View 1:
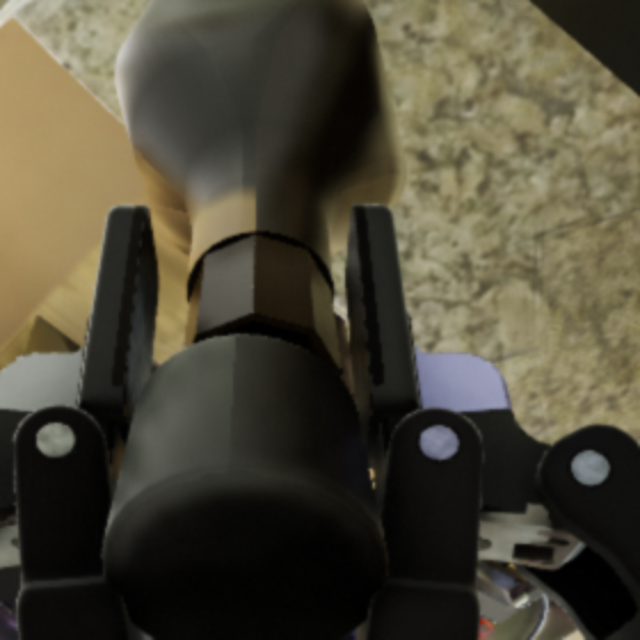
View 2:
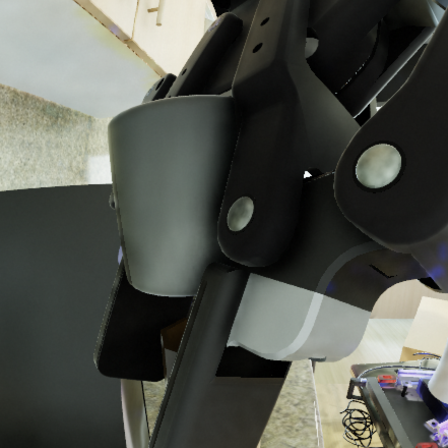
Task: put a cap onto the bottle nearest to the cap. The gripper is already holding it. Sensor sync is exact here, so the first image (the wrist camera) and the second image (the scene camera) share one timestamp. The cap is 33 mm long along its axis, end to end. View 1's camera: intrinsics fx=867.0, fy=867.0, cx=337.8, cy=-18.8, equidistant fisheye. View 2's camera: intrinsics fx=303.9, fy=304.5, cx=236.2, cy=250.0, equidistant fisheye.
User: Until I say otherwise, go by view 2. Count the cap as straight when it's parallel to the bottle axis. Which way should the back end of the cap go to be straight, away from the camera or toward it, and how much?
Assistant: Away from the camera, 3.7 degrees.

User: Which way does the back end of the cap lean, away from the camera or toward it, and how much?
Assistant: Toward the camera, 3.7 degrees.

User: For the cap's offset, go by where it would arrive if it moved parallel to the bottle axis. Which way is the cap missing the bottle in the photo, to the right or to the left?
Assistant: It's missing it to the left.

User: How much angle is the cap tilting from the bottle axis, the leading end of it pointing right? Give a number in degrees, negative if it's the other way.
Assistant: 6.9

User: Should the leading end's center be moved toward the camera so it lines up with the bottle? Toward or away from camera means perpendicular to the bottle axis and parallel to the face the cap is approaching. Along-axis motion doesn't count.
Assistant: no

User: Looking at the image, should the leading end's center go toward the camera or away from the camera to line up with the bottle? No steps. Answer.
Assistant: away
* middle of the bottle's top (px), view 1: (259,378)
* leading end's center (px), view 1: (246,425)
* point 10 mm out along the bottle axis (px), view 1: (259,418)
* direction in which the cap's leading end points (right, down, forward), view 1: [-0.09, -0.06, 0.99]
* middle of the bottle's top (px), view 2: (211,334)
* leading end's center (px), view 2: (199,271)
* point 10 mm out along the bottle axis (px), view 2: (211,295)
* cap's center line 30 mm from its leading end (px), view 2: (184,128)
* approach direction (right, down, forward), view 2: [-0.02, 0.99, 0.16]
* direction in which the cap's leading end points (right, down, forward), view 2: [0.09, 0.97, 0.24]
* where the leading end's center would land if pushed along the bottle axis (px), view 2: (200,341)
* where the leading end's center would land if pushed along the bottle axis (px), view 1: (248,358)
